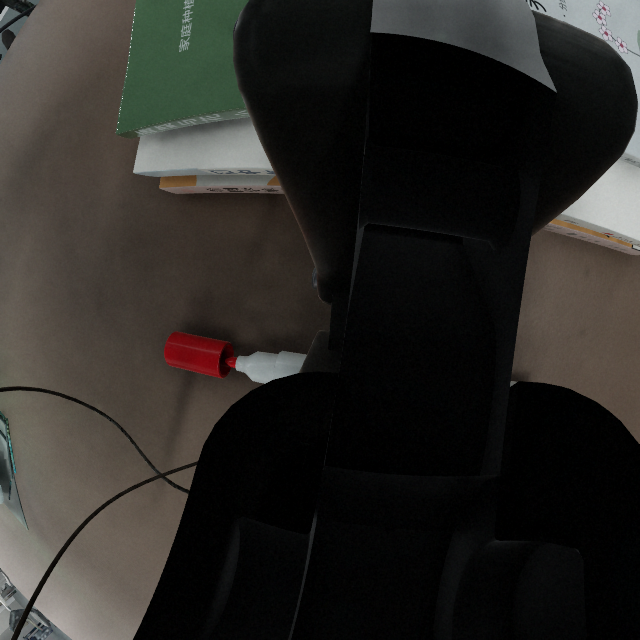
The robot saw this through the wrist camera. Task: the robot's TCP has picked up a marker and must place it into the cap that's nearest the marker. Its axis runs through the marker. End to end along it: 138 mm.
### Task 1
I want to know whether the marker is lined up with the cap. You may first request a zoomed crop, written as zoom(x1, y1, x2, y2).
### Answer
zoom(190, 310, 290, 410)
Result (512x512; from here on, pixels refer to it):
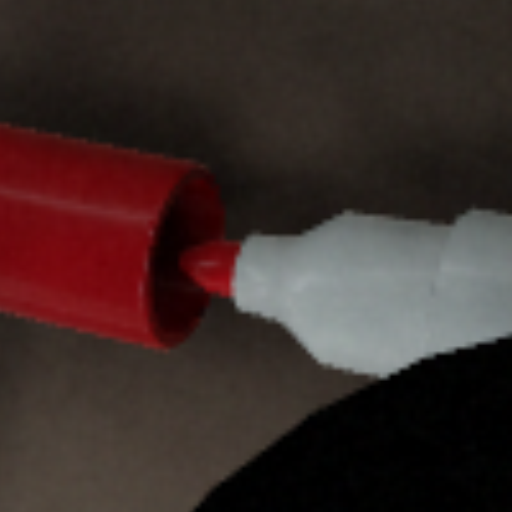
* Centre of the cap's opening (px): (186, 257)
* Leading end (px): (183, 259)
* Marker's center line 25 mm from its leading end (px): (464, 310)
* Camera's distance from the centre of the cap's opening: 15.0 cm
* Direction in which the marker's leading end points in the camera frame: [-0.98, -0.13, 0.14]
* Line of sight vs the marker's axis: 67°
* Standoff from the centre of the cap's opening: 1 mm
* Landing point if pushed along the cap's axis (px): (169, 256)
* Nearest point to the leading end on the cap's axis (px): (200, 260)
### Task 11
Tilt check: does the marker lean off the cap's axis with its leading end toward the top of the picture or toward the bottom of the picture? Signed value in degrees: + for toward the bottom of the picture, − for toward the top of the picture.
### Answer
1
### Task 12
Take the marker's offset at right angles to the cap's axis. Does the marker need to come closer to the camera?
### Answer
No.
